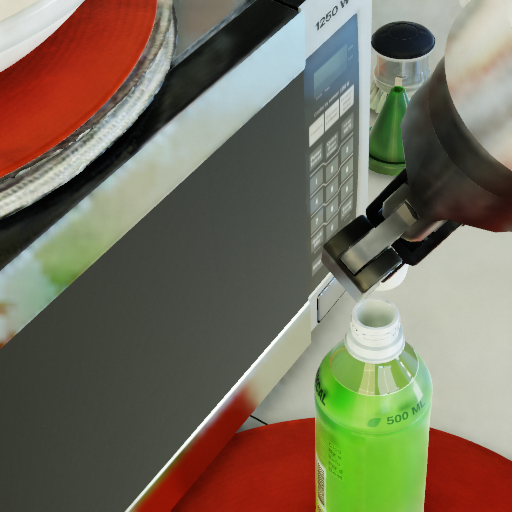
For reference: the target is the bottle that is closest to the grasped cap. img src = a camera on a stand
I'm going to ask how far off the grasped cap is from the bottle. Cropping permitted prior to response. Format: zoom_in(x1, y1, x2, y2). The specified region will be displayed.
zoom_in(310, 200, 440, 330)
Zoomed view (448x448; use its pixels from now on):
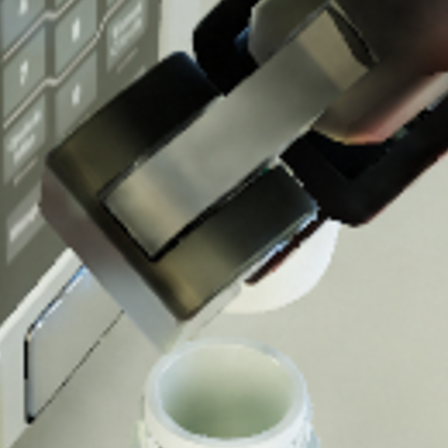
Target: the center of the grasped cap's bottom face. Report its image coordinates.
[230, 233]
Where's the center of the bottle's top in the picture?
[225, 391]
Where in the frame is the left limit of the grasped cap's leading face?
[130, 221]
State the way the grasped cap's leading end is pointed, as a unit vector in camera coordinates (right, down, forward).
[-0.09, 0.59, 0.80]
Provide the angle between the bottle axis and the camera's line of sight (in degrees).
46
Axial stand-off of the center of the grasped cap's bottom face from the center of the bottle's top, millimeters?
32.9 mm
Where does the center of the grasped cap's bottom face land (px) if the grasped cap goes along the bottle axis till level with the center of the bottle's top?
[226, 392]
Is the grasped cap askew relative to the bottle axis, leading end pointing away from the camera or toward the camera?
away
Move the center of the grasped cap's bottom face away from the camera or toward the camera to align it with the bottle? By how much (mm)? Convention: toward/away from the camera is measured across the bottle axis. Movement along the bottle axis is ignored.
0.3 mm away
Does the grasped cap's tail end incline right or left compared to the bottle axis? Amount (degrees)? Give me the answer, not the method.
8 degrees right
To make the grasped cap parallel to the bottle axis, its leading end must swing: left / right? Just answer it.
right
